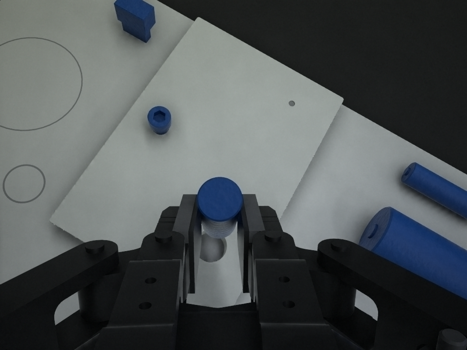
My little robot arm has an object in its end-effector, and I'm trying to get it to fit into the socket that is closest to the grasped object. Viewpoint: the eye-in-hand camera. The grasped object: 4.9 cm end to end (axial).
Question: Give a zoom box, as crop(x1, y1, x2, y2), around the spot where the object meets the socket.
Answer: crop(160, 170, 260, 270)
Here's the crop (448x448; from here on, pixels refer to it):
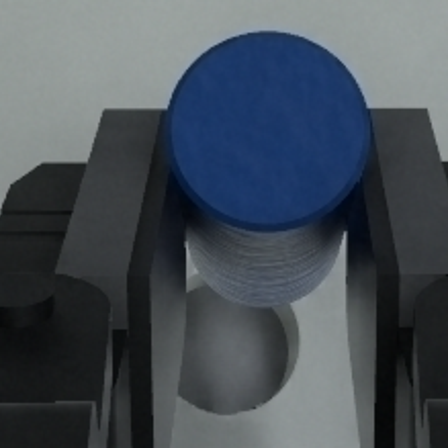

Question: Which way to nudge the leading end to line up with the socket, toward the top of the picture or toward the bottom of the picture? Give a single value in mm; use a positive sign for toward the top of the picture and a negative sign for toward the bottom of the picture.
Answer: -8

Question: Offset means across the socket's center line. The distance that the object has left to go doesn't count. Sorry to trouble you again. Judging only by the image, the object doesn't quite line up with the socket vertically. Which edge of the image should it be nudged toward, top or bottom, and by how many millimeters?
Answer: Bottom, 8 mm

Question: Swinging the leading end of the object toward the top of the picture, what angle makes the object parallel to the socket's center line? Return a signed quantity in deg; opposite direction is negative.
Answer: -0.8

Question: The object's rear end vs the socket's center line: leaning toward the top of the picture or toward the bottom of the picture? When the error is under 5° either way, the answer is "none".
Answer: none

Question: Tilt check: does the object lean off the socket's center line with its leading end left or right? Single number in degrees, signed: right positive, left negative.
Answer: 4.4

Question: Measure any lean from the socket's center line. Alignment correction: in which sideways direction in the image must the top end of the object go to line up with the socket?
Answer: Right

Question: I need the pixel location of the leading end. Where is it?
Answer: (264, 230)

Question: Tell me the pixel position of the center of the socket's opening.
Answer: (226, 339)

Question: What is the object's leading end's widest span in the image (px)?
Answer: 155

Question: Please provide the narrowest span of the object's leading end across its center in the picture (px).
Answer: 153

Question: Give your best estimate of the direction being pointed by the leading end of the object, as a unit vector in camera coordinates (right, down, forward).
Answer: [-0.04, 0.27, 0.96]

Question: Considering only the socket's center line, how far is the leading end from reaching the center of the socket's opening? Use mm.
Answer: Hard to tell when looking along the axis: roughly 19 to 41 mm. A look from the side would settle it.

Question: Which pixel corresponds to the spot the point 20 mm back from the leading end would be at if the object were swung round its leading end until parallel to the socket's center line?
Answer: (281, 192)

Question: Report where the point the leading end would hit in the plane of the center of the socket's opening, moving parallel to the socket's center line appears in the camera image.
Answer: (243, 275)

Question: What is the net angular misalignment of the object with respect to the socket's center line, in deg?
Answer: 4.4
